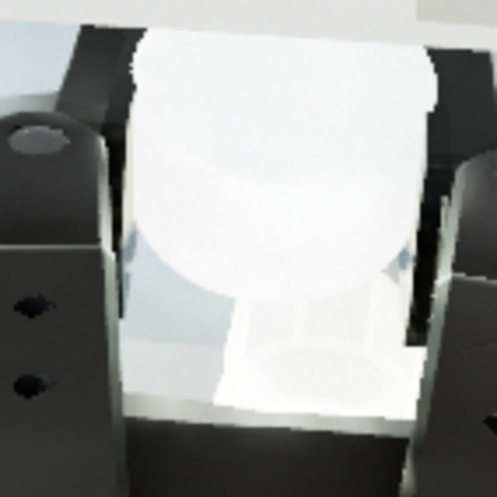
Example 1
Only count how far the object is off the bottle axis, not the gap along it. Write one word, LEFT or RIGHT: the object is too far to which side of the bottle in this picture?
LEFT
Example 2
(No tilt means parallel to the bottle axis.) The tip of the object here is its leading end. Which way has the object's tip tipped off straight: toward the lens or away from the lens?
Away from the lens, by 7°.
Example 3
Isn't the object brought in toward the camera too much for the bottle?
Yes
